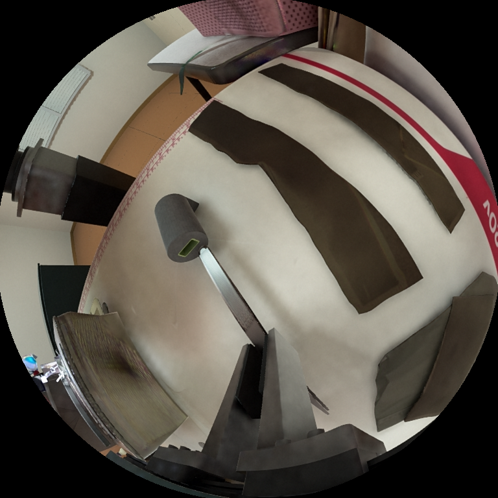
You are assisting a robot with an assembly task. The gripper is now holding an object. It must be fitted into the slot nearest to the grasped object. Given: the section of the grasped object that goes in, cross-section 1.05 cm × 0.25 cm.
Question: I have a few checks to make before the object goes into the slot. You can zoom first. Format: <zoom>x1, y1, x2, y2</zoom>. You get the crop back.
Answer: <zoom>150, 200, 250, 300</zoom>
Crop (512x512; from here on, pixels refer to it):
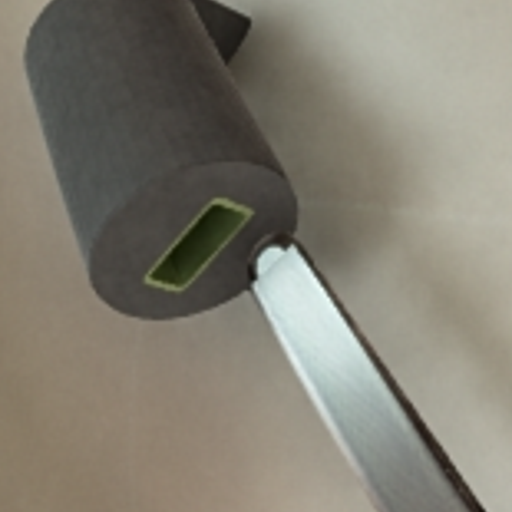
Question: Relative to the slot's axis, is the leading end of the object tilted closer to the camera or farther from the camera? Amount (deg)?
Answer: 8° closer
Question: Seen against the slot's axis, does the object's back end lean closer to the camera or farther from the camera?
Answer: Farther
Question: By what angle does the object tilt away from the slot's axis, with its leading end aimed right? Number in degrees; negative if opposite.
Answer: -4
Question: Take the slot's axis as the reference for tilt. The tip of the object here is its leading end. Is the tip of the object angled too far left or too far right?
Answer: Too far left
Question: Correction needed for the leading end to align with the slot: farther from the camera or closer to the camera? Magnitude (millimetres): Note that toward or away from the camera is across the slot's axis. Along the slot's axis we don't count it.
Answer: 3.3 mm closer
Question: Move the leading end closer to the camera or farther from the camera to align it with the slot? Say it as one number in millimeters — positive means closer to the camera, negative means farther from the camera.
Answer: 3.3
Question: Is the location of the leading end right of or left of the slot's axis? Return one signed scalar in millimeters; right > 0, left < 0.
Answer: 7.9
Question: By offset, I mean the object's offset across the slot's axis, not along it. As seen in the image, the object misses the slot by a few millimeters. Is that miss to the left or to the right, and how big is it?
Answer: To the right, 7.9 mm
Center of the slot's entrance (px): [197, 246]
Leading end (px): [259, 240]
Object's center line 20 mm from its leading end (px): [334, 360]
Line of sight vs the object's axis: 62°
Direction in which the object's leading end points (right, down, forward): [-0.57, -0.76, 0.32]
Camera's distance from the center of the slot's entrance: 11.9 cm
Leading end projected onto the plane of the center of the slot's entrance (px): [256, 233]
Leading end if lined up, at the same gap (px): [200, 254]
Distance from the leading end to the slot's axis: 8.5 mm
